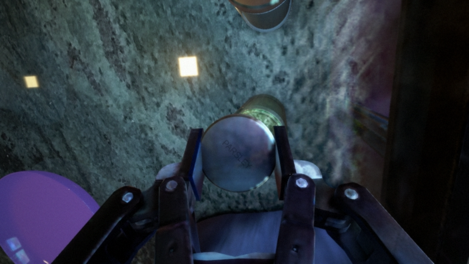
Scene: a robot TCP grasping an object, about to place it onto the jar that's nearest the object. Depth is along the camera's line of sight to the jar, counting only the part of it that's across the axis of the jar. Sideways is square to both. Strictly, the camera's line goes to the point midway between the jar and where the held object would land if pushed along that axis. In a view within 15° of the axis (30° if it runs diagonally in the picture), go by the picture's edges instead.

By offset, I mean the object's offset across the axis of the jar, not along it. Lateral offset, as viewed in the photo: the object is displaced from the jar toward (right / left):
Left
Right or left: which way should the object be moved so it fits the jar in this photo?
right
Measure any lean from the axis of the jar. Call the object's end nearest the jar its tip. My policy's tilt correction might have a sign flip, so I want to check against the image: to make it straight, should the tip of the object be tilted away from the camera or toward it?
The tip should be tilted toward the camera.
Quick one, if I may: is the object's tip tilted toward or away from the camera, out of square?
Away
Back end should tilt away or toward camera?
away
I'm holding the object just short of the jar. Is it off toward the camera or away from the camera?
It's off away from the camera.
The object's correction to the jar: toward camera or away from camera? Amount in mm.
Toward camera, 6 mm.
